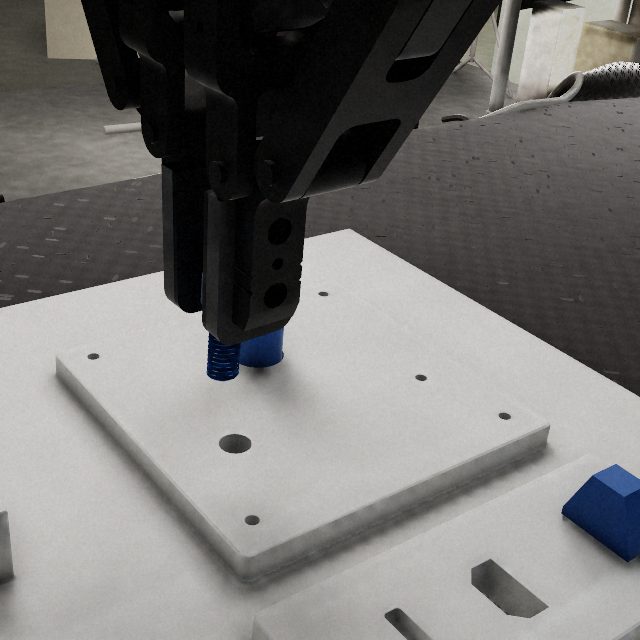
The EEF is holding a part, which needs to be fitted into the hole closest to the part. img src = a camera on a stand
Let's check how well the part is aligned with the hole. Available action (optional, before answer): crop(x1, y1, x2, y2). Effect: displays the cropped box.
crop(90, 310, 310, 530)
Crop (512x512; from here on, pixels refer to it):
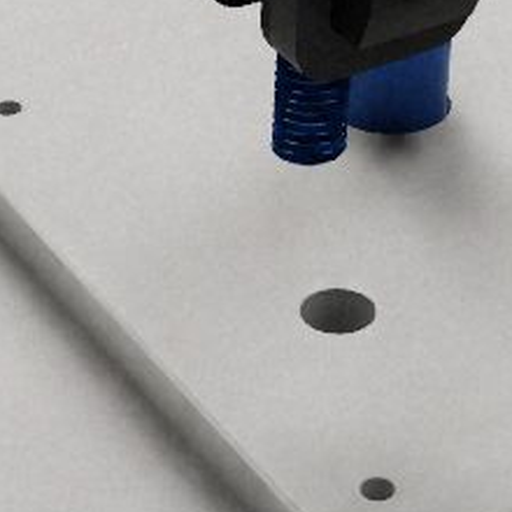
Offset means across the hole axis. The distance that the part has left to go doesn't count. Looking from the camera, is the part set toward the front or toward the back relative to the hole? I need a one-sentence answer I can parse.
It is set toward the front.
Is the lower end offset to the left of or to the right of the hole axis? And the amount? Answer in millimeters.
Left, 4.1 mm
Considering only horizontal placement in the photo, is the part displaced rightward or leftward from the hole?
It's displaced leftward.
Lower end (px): (308, 148)
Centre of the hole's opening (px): (338, 310)
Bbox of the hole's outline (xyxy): [300, 288, 375, 332]
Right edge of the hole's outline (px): (375, 311)
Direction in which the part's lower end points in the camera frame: [-0.10, 0.88, 0.47]
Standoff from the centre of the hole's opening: 27.2 mm
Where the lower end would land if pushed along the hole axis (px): (301, 348)
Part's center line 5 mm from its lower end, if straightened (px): (309, 109)
